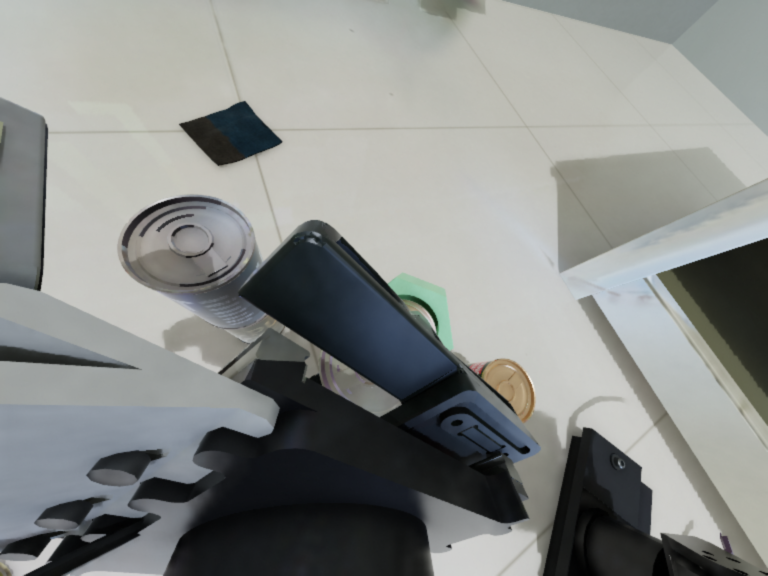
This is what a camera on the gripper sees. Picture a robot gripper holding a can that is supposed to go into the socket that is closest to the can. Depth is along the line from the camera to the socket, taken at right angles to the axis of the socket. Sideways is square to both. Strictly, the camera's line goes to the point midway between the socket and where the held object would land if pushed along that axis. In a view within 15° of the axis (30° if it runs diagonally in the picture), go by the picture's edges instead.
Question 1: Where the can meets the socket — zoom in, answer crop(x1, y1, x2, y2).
crop(330, 250, 460, 380)
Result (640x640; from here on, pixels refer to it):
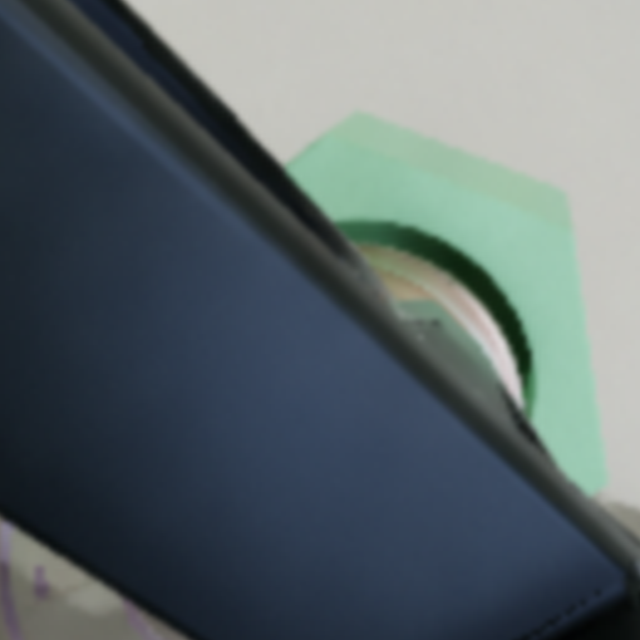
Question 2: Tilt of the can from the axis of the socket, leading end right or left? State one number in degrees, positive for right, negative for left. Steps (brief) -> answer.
Leading end at (359, 403)
10 mm back along its center line: (344, 419)
If it were straight, that would be at (350, 424)
The difference has a component of 7.6 px left
At about 6.39 px/mm, that's 7.6 / 6.39 = 1.2 mm
Its rear end leans asin(1.2 / 10) = 7° that way, so its leading end points right
Final answer: 7
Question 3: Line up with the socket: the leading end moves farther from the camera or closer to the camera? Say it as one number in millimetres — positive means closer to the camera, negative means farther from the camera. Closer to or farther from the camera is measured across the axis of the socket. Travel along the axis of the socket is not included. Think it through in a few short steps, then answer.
Leading end at (359, 403), socket at (366, 381)
Gap along the axis ≈ 12.6 mm
Pushed straight in, it lands at (369, 379)
Its miss has a component of 2.9 px closer to the camera
Scale that way ≈ 5.36 px/mm
Offset = 2.9 / 5.36 = 0.5 mm
Final answer: -0.5
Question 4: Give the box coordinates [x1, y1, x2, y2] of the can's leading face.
[209, 243, 523, 560]
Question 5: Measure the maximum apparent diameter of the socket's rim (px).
333
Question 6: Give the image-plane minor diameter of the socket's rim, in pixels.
310
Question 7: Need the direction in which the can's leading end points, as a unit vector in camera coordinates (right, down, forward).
[0.31, -0.08, 0.95]
